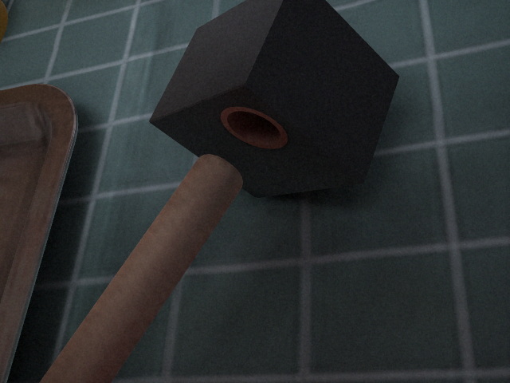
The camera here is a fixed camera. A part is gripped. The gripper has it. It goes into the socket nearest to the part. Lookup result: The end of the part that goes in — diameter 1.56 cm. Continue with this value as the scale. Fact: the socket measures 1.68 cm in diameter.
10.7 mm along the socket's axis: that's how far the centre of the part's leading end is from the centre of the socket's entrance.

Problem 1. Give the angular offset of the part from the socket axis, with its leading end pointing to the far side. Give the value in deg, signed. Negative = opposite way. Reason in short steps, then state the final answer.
If it were straight, the part would be seen about 67° from end-on
It's seen about 74° from end-on
Its rear end leans 74 - 67 = 7° to the far side, so its leading end points to the near side
Answer: -7

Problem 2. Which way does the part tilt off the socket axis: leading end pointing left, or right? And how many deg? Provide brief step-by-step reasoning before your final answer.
Leading end at (225, 165)
50 mm back along its center line: (126, 309)
If it were straight, that would be at (155, 323)
The difference has a component of 33.0 px left
At about 3.71 px/mm, that's 33.0 / 3.71 = 8.9 mm
Its rear end leans asin(8.9 / 50) = 10° that way, so its leading end points right
Answer: right, 10 deg

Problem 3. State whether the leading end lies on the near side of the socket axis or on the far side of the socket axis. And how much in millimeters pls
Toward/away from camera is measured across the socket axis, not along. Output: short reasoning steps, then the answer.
Leading end at (225, 165), socket at (253, 128)
Gap along the axis ≈ 10.7 mm
Pushed straight in, it lands at (238, 136)
Its miss has a component of 13.1 px to the far side
Scale that way ≈ 1.53 px/mm
Offset = 13.1 / 1.53 = 8.6 mm
Answer: far side, 8.6 mm
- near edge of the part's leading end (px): (227, 158)
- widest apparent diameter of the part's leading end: 48 px
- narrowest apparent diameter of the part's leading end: 13 px
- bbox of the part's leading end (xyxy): [205, 150, 245, 180]
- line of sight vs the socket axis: 62 deg
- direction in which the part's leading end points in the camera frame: [0.53, -0.80, 0.27]
